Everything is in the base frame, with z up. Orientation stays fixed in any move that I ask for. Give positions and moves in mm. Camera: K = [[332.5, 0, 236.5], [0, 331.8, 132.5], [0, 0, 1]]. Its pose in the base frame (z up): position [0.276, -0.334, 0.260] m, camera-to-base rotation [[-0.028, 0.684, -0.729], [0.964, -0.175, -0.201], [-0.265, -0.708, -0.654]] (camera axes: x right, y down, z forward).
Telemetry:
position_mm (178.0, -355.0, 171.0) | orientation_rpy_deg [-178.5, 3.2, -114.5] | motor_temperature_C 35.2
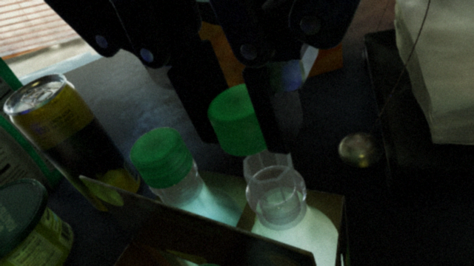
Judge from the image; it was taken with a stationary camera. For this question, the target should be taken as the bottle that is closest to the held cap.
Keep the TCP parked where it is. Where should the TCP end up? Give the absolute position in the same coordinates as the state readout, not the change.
(178.0, -355.0, 171.0)
